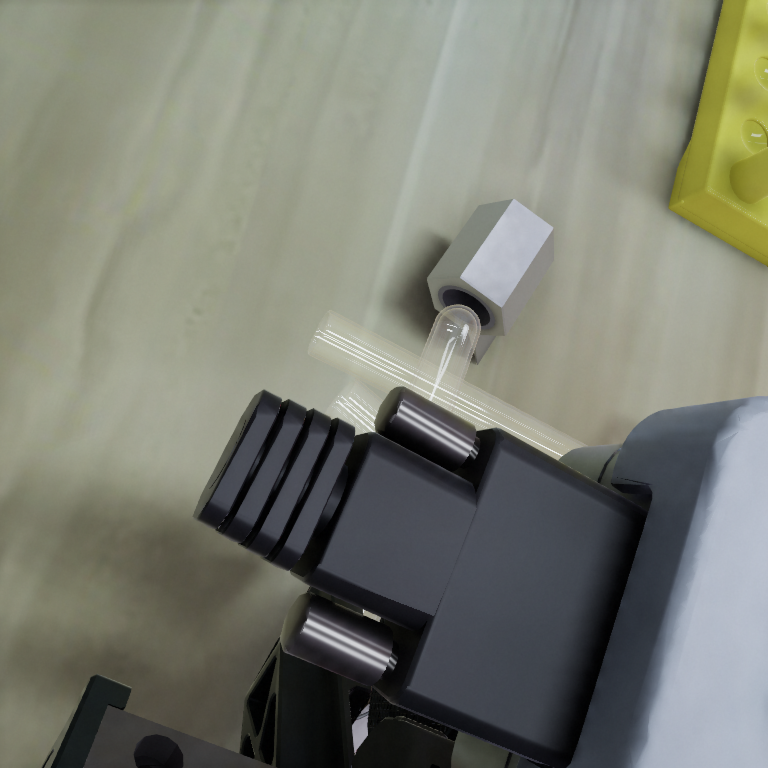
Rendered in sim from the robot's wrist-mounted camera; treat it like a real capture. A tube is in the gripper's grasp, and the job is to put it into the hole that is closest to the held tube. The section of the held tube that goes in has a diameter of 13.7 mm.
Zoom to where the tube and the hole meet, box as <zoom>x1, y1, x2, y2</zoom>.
<zoom>350, 260, 530, 440</zoom>
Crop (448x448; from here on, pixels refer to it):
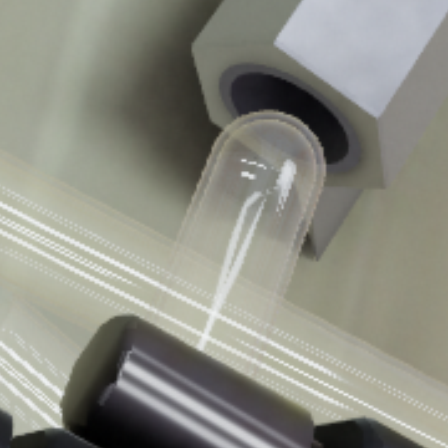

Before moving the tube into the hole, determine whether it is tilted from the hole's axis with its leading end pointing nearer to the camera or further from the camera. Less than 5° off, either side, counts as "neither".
neither

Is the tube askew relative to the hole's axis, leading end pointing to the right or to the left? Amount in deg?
left, 12°

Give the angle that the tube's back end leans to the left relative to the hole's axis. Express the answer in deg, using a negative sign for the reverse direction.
-12
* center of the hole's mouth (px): x=288, y=119
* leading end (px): x=284, y=121
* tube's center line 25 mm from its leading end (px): x=216, y=302
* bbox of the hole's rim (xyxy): [230, 72, 348, 164]
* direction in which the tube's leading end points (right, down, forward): [0.35, -0.86, 0.38]
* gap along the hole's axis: 1 mm
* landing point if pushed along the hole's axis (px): x=289, y=114
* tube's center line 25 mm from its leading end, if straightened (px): x=174, y=285
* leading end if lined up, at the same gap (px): x=284, y=126
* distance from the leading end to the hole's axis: 1 mm
